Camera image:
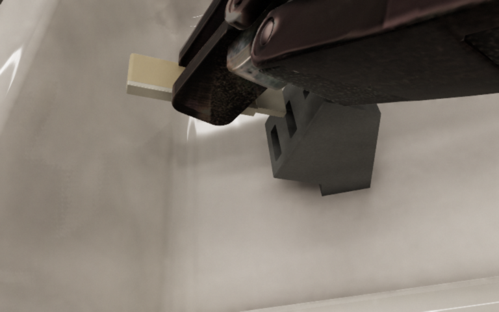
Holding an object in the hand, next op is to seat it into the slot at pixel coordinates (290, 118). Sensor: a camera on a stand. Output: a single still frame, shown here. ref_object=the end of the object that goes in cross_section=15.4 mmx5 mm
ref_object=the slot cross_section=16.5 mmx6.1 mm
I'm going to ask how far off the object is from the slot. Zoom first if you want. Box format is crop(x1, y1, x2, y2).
crop(110, 20, 330, 240)
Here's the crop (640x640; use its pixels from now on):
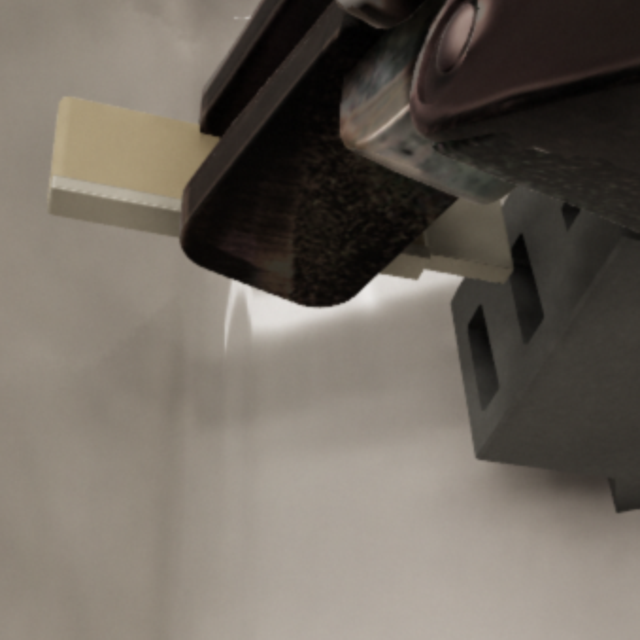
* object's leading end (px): (503, 241)
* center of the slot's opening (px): (524, 286)
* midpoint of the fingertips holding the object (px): (258, 204)
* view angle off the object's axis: 66°
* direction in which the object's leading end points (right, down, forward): [0.93, 0.13, 0.35]
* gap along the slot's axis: 4 mm
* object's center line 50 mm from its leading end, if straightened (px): (105, 159)
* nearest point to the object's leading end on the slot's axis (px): (492, 280)
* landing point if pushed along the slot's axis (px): (534, 248)
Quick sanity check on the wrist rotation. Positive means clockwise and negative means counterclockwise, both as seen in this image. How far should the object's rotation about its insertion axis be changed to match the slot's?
-4°
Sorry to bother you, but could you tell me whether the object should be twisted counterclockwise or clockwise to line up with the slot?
Counterclockwise
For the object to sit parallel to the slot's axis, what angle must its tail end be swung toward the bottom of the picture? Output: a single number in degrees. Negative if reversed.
-1
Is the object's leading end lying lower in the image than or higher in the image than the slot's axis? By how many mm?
higher, 5 mm
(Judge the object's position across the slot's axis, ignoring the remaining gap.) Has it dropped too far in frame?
No
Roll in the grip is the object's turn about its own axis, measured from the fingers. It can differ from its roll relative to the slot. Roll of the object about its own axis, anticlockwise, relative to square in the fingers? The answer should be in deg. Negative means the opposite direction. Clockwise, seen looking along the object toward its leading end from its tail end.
-1
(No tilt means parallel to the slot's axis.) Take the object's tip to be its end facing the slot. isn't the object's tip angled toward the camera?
no
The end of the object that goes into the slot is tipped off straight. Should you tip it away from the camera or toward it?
toward
